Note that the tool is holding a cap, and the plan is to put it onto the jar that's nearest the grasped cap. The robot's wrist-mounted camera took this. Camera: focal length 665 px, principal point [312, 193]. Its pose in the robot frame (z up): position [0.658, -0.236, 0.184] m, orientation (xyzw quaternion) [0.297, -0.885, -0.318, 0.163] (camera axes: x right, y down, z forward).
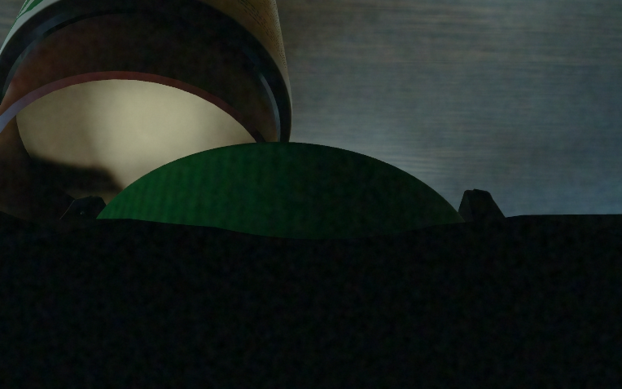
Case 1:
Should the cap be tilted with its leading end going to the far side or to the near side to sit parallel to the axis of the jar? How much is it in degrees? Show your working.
If it were straight, the cap would be seen about 51° from end-on
It's seen about 50° from end-on
Its back end leans 51 - 50 = 1° to the near side, so its leading end points to the far side
Answer: Near side, 1 degree

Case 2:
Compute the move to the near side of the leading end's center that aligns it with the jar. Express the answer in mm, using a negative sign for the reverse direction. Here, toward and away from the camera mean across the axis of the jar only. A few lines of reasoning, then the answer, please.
Leading end at [282, 303], jar at [136, 198]
Gap along the axis ≈ 30.9 mm
Pushed straight on, it lands at [272, 184]
Its miss has a component of 18.0 px to the near side
Scale that way ≈ 3.71 px/mm
Offset = 18.0 / 3.71 = 4.9 mm
Answer: -4.9

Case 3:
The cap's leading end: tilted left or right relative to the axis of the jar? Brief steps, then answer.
Leading end at [282, 303]
10 mm back along its center line: [281, 352]
If it were straight, that would be at [287, 353]
The difference has a component of 6.0 px left
At about 6.29 px/mm, that's 6.0 / 6.29 = 1.0 mm
Its back end leans asin(1.0 / 10) = 6° that way, so its leading end points right
Answer: Right

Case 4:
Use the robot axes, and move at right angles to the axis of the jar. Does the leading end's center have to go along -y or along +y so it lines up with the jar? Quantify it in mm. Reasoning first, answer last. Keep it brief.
Move right ≈ -27.1 mm, along [-0.85, -0.53, 0.00]
Move to the far side ≈ 4.8 mm, along [-0.53, 0.85, 0.00]
y: -27.1 × -0.53 + 4.8 × 0.85 = 18.4 mm
Answer: +y, 18.4 mm

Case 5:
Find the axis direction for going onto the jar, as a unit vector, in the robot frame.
[0.00, 0.00, -1.00]

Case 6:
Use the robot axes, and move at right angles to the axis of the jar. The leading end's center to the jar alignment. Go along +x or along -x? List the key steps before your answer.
Move right ≈ -27.1 mm, along [-0.85, -0.53, 0.00]
Move to the far side ≈ 4.8 mm, along [-0.53, 0.85, 0.00]
x: -27.1 × -0.85 + 4.8 × -0.53 = 20.5 mm
Answer: +x

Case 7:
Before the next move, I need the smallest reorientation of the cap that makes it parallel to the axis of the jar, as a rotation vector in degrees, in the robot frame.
[2, -5, 0]

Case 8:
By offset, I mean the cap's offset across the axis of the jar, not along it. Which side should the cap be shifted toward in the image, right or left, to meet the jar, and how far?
Left, 27.1 mm

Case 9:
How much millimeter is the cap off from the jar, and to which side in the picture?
27.1 mm to the right
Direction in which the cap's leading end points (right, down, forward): [-0.01, -0.65, 0.76]
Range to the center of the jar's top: 13.9 cm
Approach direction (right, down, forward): [-0.10, -0.66, 0.74]
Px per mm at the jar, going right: 5.1
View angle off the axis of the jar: 42 degrees
